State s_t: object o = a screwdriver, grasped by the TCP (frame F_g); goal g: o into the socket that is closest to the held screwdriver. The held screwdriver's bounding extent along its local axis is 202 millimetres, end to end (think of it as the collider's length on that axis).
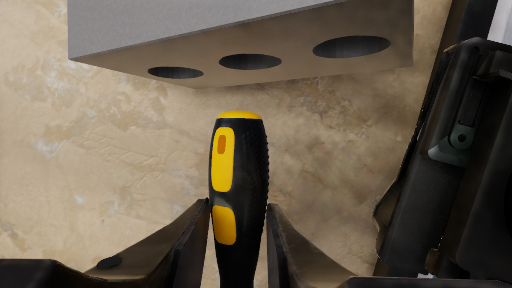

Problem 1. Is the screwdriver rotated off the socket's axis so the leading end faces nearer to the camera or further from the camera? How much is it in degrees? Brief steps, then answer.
If it were straight, the screwdriver would be seen about 84° from end-on
It's seen about 85° from end-on
Its tail end leans 85 - 84 = 1° further from the camera, so its leading end points nearer to the camera
Answer: 1 degree nearer

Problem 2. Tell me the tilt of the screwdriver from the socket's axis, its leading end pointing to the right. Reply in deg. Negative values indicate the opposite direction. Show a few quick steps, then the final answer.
Leading end at x=239, y=110
50 mm back along its center line: x=237, y=215
If it were straight, that would be at x=240, y=215
The difference has a component of 2.4 px to the left
At about 2.1 px/mm, that's 2.4 / 2.1 = 1.1 mm
Its tail end leans asin(1.1 / 50) = 1° that way, so its leading end points to the right
Answer: 1

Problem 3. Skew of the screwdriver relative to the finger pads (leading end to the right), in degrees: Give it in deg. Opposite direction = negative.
-1

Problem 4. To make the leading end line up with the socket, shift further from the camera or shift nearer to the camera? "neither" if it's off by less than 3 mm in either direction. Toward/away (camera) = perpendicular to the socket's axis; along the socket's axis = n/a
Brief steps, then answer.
Leading end at x=239, y=110, socket at x=250, y=62
Gap along the axis ≈ 24.8 mm
Pushed straight in, it lands at x=239, y=58
Its miss has a component of 4.2 px nearer to the camera
Scale that way ≈ 0.55 px/mm
Offset = 4.2 / 0.55 = 7.6 mm
Answer: further
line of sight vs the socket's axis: 75 degrees
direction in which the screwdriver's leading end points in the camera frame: [0.02, -1.00, -0.03]
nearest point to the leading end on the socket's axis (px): x=250, y=112
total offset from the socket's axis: 9.4 mm
